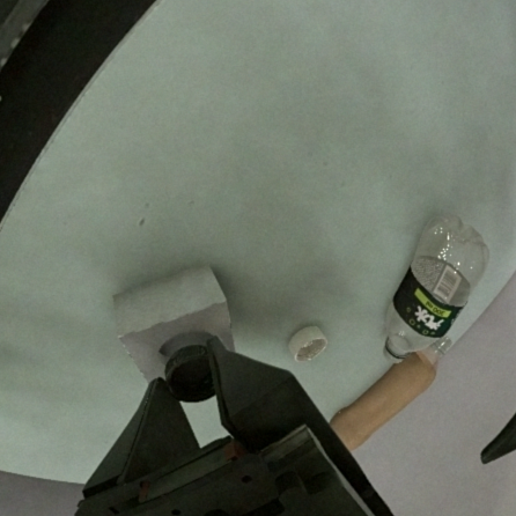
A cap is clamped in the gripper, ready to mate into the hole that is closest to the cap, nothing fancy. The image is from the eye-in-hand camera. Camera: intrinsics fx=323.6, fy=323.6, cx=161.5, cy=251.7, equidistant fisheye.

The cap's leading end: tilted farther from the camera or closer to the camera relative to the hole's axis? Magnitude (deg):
farther, 19 deg

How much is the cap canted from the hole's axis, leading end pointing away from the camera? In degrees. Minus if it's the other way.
19
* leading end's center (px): (192, 366)
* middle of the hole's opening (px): (187, 350)
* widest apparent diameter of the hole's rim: 60 px
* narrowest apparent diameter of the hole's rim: 34 px
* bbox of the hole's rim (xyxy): [157, 330, 216, 367]
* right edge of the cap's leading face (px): (219, 357)
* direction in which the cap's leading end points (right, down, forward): [-0.09, -0.30, 0.95]
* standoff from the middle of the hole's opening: 10.4 mm
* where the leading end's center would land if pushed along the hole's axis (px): (187, 350)
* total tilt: 19 deg
